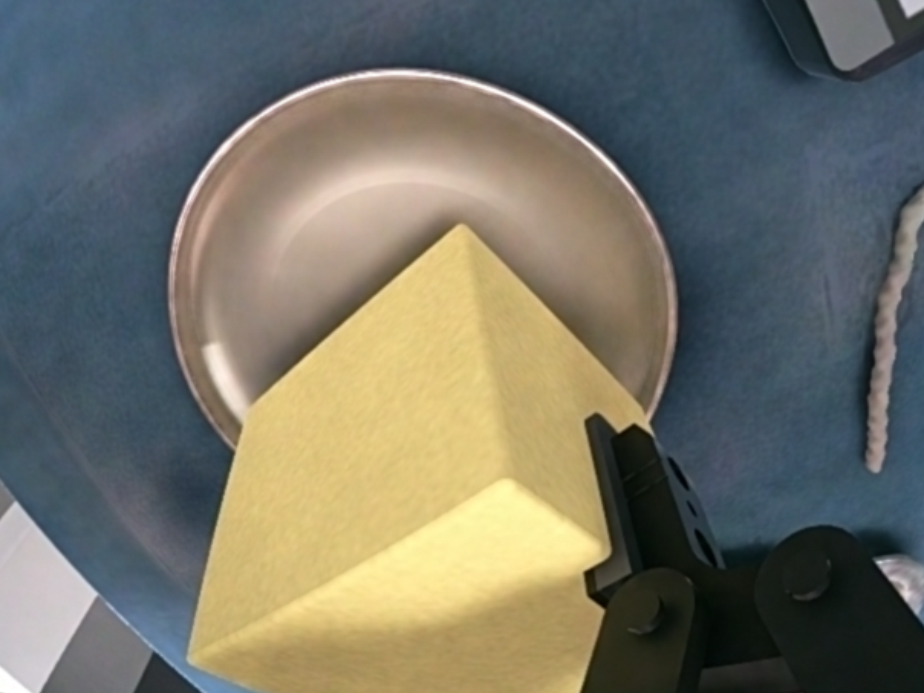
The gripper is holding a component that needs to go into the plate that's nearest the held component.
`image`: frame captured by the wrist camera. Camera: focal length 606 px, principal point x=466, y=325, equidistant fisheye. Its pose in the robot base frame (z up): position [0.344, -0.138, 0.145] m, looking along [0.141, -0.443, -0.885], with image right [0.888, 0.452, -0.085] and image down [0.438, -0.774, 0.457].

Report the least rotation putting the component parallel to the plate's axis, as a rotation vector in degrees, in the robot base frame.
[-1, -11, 0]
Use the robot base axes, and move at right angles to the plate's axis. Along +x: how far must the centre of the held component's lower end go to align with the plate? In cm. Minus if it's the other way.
-1.50
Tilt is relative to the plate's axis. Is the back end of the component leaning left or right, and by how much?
Right, 10.7°
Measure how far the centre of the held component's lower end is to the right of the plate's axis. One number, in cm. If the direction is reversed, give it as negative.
1.41
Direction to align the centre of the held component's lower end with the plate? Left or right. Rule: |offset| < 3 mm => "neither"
left
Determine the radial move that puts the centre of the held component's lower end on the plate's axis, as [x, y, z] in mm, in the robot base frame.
[-15.0, 2.6, 0.0]
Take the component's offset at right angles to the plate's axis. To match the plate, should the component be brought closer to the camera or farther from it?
Closer
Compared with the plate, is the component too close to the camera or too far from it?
Too far
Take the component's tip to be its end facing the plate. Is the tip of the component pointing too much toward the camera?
Yes
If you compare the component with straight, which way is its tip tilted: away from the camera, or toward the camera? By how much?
Toward the camera, 3.9 degrees
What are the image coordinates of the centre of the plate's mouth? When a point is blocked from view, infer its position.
x=404, y=352
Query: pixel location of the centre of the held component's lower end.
x=449, y=410
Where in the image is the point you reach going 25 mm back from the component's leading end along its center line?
x=456, y=488
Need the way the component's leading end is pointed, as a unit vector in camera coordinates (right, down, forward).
[-0.08, -0.55, 0.83]
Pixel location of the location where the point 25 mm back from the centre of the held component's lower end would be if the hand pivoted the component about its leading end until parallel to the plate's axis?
x=435, y=479
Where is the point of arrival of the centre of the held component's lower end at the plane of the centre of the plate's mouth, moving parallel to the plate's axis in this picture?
x=453, y=385
